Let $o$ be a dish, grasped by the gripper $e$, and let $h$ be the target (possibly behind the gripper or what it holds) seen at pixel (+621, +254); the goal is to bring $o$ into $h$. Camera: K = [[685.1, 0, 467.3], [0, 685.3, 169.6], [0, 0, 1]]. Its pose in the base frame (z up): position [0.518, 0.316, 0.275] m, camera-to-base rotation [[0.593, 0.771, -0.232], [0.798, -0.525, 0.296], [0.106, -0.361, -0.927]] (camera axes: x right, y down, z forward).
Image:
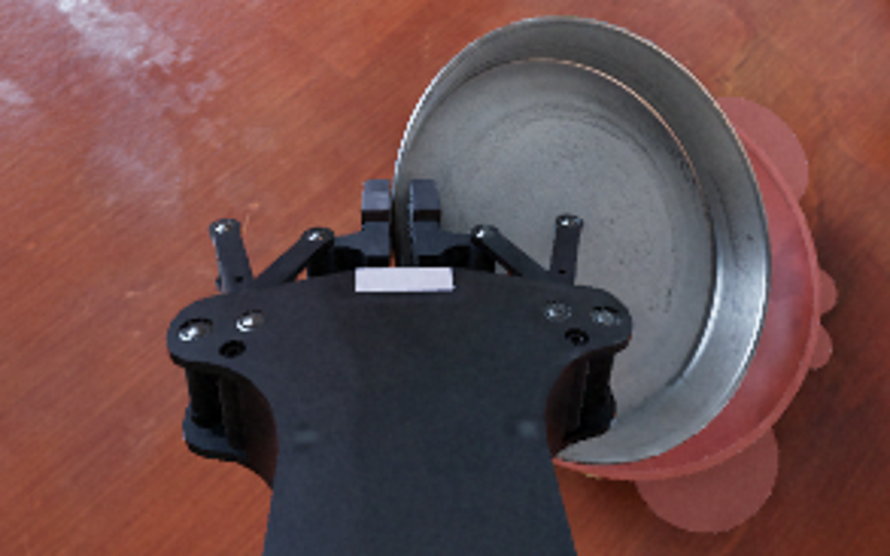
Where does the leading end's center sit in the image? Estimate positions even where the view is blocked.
(569, 234)
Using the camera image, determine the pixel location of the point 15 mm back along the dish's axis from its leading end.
(595, 227)
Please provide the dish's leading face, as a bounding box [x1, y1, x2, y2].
[391, 57, 714, 432]
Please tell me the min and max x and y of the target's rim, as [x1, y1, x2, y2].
[423, 79, 811, 471]
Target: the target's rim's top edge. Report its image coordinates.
(606, 79)
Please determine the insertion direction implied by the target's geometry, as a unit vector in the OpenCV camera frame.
[-0.11, 0.36, 0.93]
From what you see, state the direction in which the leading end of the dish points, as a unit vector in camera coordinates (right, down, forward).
[-0.41, 0.22, 0.89]
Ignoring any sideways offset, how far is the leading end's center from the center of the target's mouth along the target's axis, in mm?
Unclear from this far: about 7 to 35 mm. A closer look would help.
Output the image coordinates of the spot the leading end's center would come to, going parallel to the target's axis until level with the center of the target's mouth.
(553, 252)
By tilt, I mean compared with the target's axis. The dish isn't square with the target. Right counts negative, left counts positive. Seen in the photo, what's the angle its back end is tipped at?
-18°
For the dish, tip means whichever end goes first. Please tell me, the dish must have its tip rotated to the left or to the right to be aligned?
To the right.
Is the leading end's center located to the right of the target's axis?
no
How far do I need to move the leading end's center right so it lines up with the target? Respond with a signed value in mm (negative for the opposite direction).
26.0
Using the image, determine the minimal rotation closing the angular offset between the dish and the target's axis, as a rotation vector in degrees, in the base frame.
[10, -16, 0]
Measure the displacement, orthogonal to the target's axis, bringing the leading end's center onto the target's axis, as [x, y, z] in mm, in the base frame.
[15.8, 20.7, 0.0]
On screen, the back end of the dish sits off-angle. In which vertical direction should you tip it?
Up
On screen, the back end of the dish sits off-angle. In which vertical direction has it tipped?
Down
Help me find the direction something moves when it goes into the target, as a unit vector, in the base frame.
[0.00, 0.00, -1.00]
